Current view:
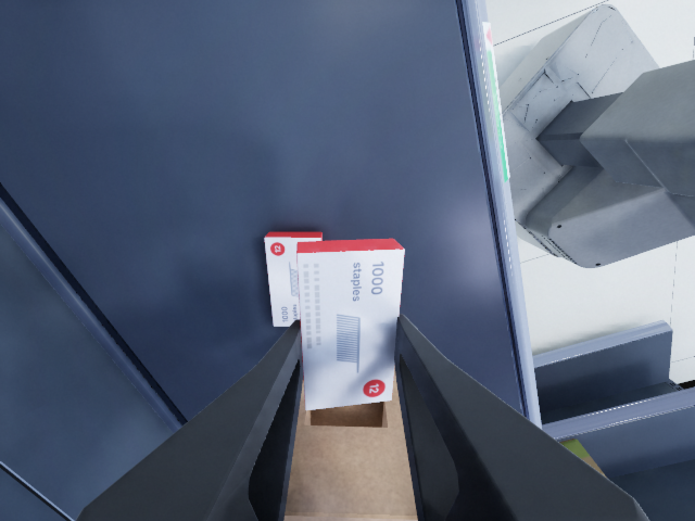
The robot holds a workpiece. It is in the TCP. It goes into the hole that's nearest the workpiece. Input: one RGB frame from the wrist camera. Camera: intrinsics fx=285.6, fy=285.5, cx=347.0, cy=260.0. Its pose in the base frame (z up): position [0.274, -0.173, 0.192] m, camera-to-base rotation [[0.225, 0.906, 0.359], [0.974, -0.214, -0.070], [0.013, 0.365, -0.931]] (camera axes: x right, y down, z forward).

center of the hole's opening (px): (346, 410)
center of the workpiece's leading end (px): (347, 393)
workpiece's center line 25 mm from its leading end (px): (347, 345)
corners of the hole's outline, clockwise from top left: (309, 395), (384, 397), (388, 427), (304, 425)
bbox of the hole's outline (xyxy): [304, 395, 388, 427]
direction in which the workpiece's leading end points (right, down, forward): [-0.01, 0.93, 0.36]
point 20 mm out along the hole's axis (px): (346, 381)
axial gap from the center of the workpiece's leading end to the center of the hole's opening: 30 mm
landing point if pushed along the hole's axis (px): (346, 442)

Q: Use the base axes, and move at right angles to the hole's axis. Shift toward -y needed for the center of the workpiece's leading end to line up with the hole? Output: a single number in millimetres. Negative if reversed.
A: 0

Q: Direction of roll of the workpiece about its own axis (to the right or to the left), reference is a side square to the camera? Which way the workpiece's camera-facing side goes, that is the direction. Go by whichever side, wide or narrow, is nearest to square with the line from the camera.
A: right

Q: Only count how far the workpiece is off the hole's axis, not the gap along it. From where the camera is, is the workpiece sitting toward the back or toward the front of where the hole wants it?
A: front

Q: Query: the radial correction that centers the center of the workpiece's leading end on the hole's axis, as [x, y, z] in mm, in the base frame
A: [0.1, 0.2, -17.7]

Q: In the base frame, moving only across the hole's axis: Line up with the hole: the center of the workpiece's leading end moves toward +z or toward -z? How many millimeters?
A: 18 mm -z

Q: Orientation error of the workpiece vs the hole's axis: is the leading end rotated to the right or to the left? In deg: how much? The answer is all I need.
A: 0°

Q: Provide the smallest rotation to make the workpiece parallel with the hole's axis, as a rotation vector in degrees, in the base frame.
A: [0, 1, 0]

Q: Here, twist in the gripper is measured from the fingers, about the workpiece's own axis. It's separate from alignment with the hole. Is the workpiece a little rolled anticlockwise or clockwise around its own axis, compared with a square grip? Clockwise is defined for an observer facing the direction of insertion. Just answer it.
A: anticlockwise

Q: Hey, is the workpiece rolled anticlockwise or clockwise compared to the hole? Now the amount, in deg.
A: 10° anticlockwise

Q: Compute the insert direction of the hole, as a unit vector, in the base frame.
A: [0.97, -0.24, 0.00]
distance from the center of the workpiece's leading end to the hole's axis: 18 mm
